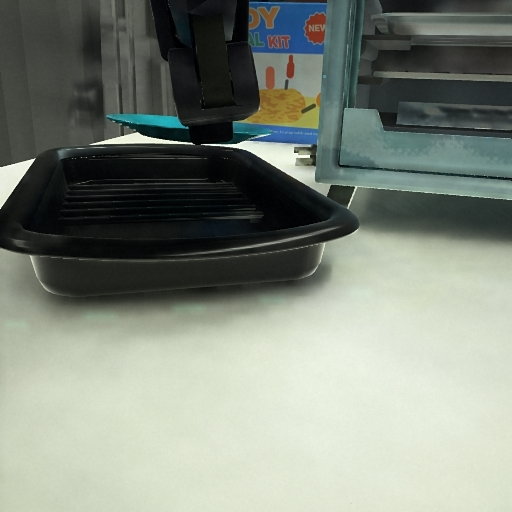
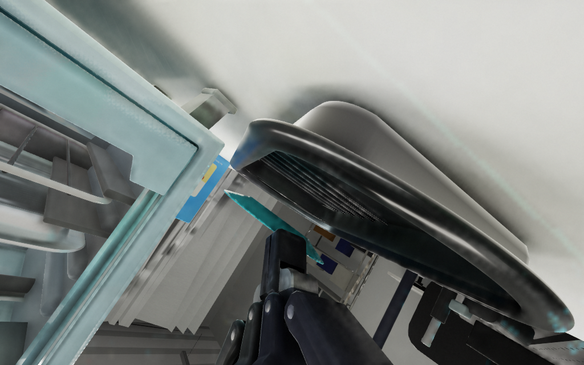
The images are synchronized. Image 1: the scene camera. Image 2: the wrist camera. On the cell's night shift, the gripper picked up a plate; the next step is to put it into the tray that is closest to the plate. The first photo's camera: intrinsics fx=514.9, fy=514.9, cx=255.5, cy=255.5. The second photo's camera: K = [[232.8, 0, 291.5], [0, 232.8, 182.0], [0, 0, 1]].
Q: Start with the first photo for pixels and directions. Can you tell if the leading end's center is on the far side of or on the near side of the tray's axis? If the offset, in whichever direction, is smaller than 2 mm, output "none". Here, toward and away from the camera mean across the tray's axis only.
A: far side
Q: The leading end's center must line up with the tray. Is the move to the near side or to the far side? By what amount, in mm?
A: near side, 22.2 mm
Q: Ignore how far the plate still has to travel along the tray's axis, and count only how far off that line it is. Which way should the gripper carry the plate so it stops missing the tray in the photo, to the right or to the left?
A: It should carry it to the left.
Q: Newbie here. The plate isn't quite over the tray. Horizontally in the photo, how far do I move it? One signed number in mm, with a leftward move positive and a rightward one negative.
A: +14.9 mm
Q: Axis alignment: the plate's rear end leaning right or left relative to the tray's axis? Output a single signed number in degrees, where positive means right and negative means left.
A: 4
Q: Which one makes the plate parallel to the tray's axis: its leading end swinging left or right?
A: right
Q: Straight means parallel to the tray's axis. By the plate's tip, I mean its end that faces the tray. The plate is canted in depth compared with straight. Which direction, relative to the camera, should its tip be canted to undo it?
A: Away from the camera
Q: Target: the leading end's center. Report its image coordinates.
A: [190, 137]
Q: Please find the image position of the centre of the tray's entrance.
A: [165, 175]
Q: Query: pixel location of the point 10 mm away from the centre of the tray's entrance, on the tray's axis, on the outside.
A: [165, 157]
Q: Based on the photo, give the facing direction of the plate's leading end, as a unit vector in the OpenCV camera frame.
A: [-0.10, 0.95, 0.30]
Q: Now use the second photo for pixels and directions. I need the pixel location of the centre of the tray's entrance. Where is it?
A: [316, 212]
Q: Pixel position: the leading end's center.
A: [279, 217]
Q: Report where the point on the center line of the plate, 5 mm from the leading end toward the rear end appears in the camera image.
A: [276, 222]
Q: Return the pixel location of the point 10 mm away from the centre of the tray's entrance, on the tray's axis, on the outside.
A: [310, 223]
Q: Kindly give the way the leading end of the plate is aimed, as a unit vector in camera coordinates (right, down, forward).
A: [0.59, -0.79, 0.15]
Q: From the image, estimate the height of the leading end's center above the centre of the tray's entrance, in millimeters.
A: 18.5 mm
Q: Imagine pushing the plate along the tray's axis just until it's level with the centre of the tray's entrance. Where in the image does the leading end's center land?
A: [291, 198]
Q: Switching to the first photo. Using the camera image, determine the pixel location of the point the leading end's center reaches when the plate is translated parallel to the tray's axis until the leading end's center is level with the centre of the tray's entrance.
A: [191, 168]
